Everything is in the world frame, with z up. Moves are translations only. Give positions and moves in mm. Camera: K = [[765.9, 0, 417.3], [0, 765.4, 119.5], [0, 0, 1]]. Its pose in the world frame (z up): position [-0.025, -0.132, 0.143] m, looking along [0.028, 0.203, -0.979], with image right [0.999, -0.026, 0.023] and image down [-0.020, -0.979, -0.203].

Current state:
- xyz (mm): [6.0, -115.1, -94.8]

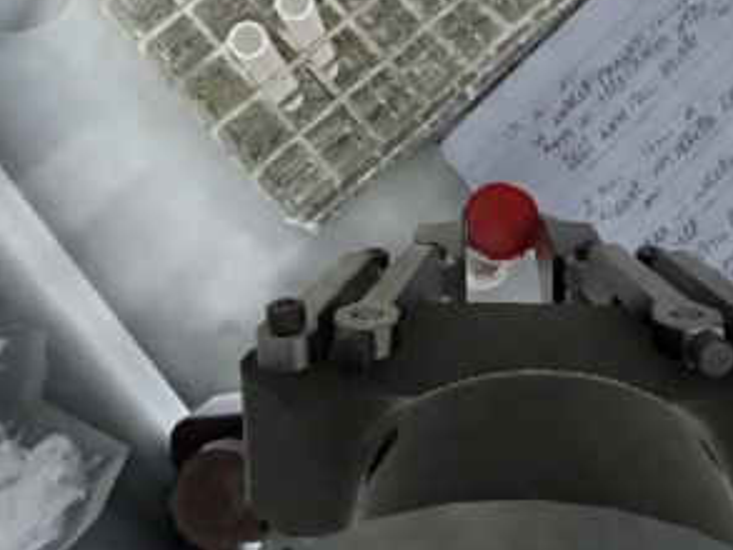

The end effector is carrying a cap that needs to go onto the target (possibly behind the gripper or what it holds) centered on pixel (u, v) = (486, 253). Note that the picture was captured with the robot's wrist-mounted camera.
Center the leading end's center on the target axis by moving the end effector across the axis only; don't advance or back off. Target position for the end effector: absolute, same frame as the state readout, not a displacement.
[4.0, -122.4, -94.8]
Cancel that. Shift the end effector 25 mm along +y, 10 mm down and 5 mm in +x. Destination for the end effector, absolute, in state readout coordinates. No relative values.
[11.0, -90.1, -104.8]
